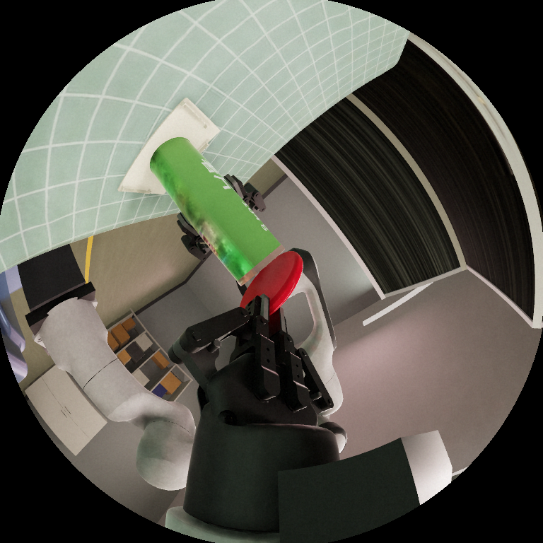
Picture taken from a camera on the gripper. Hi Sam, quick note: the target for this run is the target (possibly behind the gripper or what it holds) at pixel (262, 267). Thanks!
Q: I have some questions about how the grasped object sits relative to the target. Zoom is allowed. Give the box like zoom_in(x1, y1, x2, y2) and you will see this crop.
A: zoom_in(200, 240, 320, 360)
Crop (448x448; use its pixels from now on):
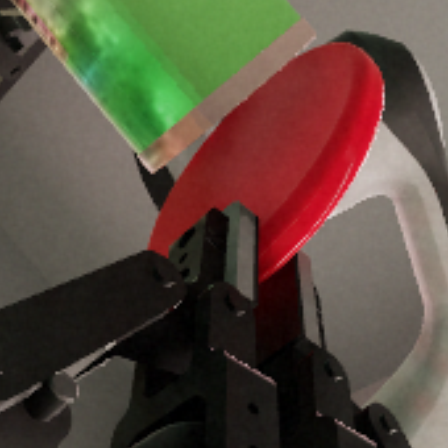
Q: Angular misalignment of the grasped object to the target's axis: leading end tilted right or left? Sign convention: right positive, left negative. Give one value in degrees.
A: -9
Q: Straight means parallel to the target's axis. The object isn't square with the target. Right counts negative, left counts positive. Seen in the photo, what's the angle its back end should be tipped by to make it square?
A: 9°
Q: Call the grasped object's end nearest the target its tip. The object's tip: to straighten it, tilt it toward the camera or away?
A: Away, by 14°.
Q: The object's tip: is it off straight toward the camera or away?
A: Toward, by 14°.
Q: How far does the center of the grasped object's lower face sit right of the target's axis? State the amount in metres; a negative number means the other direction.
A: -0.0090
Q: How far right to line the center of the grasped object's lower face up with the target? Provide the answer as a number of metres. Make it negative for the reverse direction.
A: +0.0090
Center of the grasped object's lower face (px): (242, 158)
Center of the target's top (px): (234, 103)
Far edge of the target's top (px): (230, 102)
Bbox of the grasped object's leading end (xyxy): [142, 39, 358, 290]
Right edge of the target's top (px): (316, 34)
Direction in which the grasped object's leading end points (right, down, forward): [-0.72, -0.62, -0.32]
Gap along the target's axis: 0.0145 m
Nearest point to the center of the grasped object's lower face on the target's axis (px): (263, 138)
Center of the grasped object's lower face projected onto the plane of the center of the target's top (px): (212, 122)
